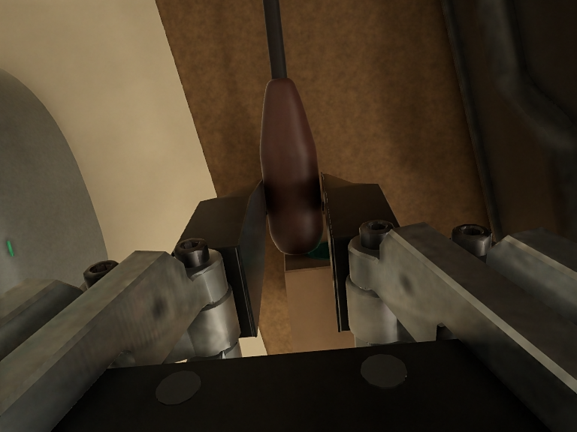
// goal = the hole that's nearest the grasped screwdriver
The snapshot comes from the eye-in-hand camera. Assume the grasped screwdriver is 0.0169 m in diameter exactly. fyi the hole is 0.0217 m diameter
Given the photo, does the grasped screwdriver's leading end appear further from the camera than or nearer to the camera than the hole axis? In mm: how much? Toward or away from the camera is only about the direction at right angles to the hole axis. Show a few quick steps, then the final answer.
Leading end at (299, 250), hole at (342, 248)
Gap along the axis ≈ 0.5 mm
Pushed straight in, it lands at (299, 251)
Its miss has a component of 0.8 px further from the camera
Scale that way ≈ 0.83 px/mm
Offset = 0.8 / 0.83 = 1.0 mm
Final answer: Further, 1.0 mm
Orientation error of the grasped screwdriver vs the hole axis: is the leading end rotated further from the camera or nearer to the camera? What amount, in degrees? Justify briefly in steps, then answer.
Leading end at (299, 250)
50 mm back along its center line: (280, 85)
If it were straight, that would be at (281, 86)
The difference has a component of 1.6 px nearer to the camera
At about 0.49 px/mm, that's 1.6 / 0.49 = 3.3 mm
Its tail end leans asin(3.3 / 50) = 4° that way, so its leading end points further from the camera
Final answer: Further, 4 degrees
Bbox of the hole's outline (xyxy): [307, 239, 378, 258]
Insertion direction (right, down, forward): [0.11, 0.98, 0.17]
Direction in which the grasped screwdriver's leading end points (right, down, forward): [0.11, 0.97, 0.24]
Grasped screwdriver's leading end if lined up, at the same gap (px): (342, 247)
